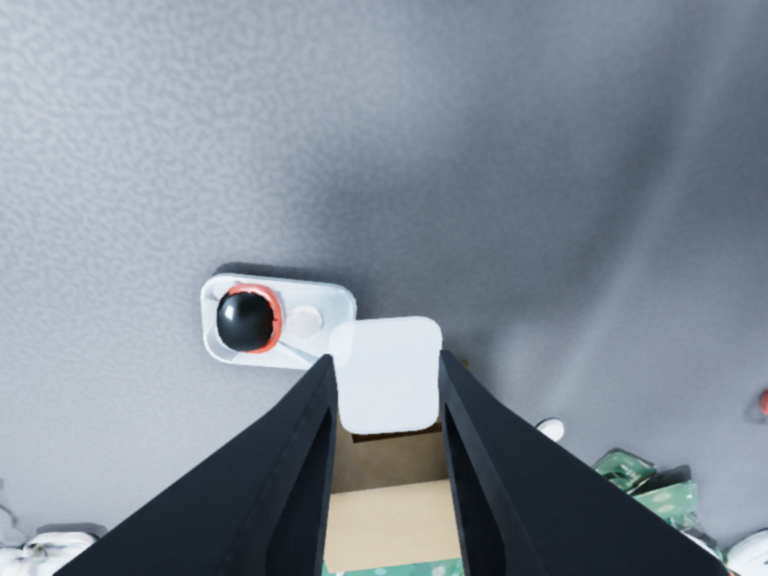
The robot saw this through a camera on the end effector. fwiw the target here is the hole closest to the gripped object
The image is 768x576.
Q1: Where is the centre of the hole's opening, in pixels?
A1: [400, 432]
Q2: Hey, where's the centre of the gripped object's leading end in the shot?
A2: [390, 430]
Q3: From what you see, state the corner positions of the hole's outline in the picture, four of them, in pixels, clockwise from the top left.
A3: [351, 434], [449, 421], [452, 430], [350, 443]
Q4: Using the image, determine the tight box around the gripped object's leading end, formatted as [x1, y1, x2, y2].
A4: [352, 425, 428, 435]
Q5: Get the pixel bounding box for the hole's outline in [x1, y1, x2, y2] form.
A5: [350, 421, 452, 443]
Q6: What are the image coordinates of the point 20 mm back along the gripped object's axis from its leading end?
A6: [388, 389]
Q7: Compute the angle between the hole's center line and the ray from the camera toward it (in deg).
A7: 43
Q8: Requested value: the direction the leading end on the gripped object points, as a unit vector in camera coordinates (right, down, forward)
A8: [0.04, 0.82, 0.57]
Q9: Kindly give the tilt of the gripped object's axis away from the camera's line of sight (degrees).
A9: 36
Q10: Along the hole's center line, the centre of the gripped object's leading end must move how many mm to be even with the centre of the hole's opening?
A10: 1.5 mm
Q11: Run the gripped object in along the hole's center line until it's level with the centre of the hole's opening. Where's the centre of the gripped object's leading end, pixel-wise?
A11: [391, 433]
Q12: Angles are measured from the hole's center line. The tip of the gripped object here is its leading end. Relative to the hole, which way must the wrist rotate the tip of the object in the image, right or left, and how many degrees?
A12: Right, 5 degrees
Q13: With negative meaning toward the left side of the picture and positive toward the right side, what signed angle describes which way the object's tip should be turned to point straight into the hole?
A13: +5°
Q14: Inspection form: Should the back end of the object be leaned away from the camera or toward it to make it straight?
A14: The back end should be leaned 8° away from the camera.
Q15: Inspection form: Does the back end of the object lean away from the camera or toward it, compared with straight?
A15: The back end leans 8° toward the camera.
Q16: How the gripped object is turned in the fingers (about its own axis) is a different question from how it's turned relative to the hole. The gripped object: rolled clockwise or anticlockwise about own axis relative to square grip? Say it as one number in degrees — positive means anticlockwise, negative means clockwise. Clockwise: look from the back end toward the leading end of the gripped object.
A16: 3
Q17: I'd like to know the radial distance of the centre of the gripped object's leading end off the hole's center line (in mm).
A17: 3.3
